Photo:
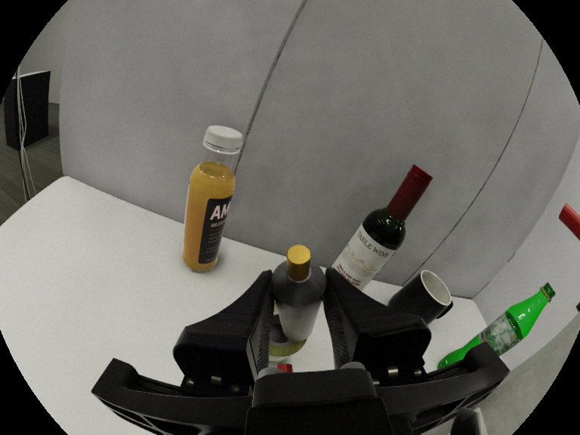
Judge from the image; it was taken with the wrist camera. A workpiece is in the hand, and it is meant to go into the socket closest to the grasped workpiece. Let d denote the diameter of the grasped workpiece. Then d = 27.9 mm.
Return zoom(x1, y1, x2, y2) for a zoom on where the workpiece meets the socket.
zoom(240, 230, 400, 390)
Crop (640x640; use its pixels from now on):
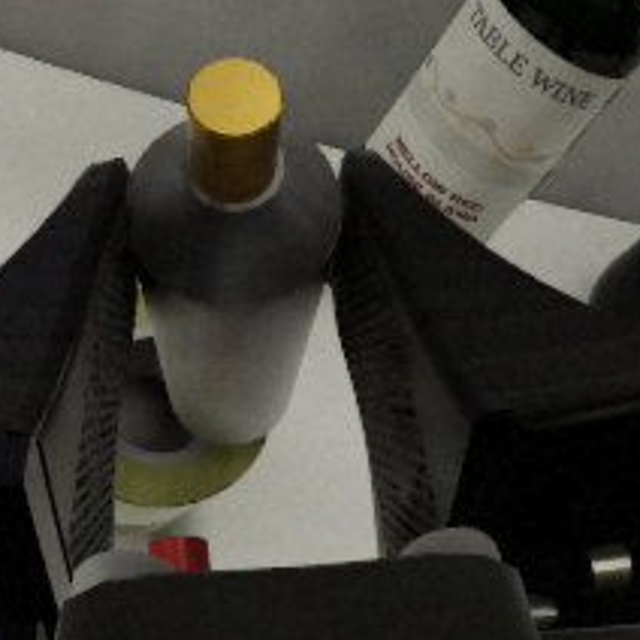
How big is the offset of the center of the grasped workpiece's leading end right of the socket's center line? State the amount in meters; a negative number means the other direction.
0.0155
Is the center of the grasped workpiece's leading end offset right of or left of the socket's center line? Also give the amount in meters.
right, 0.0155 m
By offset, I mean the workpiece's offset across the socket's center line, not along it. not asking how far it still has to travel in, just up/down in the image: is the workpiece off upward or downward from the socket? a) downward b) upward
b
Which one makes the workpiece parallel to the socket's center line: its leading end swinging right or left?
left
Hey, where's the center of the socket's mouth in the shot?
(159,393)
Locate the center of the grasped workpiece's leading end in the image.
(230,387)
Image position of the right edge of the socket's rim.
(220,396)
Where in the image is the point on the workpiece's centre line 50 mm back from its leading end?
(231,321)
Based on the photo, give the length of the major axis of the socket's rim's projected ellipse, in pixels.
124 px
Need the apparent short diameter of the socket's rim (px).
115 px
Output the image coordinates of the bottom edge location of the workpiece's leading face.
(231,445)
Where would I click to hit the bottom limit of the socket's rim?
(158,453)
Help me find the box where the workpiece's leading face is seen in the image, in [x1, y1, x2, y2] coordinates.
[169, 330, 291, 445]
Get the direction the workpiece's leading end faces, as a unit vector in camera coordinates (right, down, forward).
[0.03, 0.68, 0.73]
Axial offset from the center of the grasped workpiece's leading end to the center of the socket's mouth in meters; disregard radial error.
Unclear from this far: roughly 0.0000 to 0.0100 m. A closer look would help.
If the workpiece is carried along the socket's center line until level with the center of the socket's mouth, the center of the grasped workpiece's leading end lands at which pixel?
(225,392)
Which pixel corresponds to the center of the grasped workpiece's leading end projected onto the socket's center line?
(162,388)
